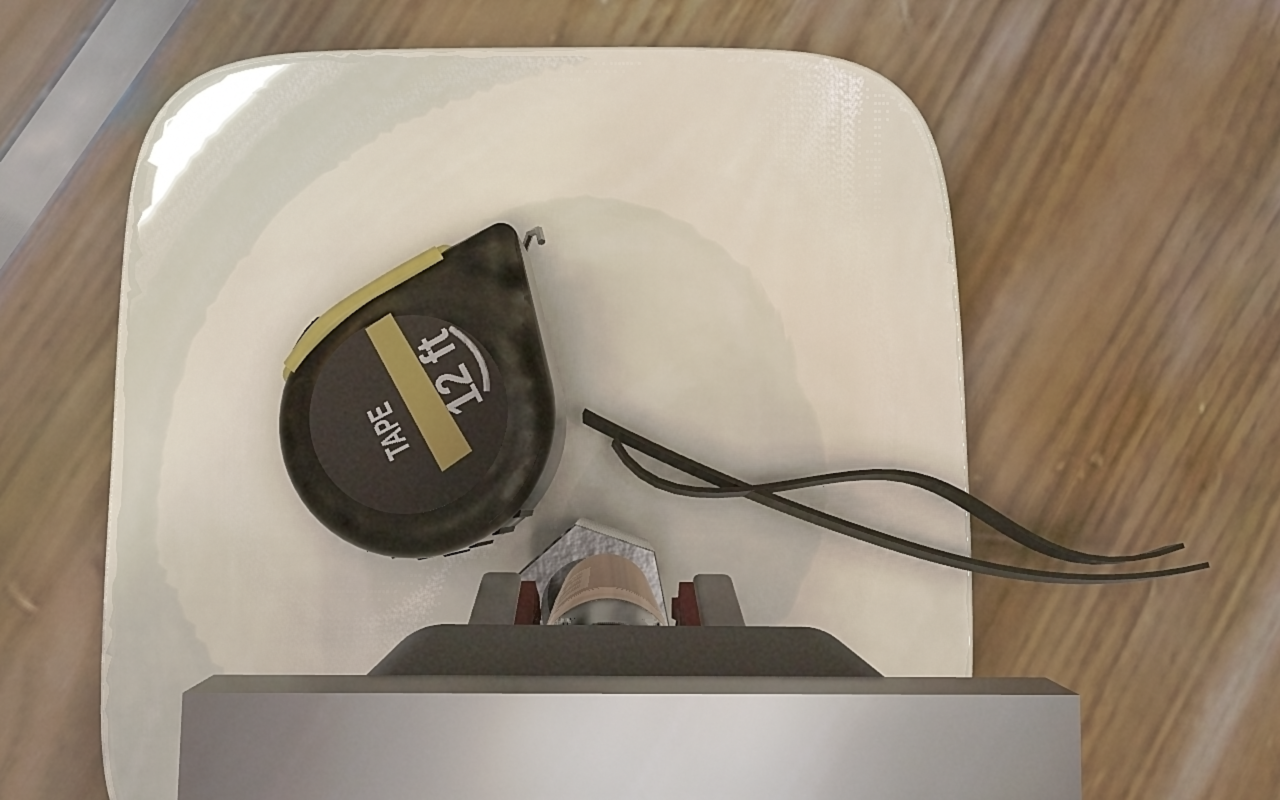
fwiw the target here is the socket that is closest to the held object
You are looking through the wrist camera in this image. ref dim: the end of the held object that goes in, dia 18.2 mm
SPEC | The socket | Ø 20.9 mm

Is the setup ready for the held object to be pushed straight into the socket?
No. Move the held object 3.2 mm left and 3.2 mm down in the image. Then guide it straight in.
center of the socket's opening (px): (591, 608)
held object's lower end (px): (605, 598)
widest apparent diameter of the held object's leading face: 92 px
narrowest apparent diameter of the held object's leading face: 90 px
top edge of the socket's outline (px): (591, 557)
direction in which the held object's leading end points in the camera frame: [-0.04, 0.08, 1.00]
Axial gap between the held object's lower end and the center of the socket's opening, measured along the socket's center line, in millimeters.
Can't tell exactly from nearly end-on: probably 5 to 24 mm. A look from the side would help.
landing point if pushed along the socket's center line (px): (606, 592)
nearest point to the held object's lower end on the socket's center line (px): (589, 615)
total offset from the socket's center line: 4.5 mm
